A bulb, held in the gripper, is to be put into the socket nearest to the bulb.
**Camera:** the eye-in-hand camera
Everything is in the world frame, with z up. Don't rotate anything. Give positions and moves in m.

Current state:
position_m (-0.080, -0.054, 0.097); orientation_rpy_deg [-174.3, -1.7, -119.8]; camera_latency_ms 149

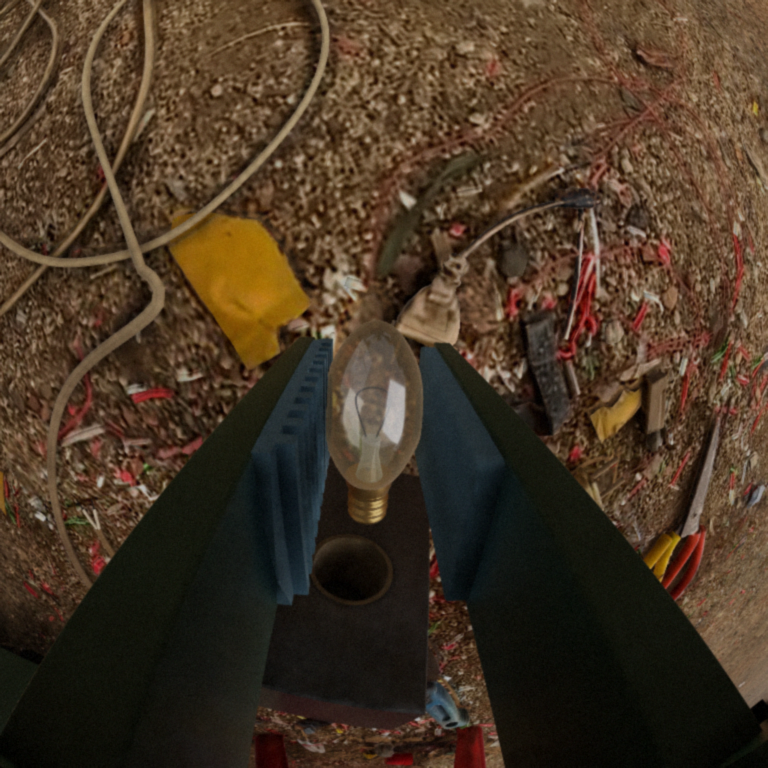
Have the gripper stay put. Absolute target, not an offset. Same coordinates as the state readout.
(-0.080, -0.054, 0.097)
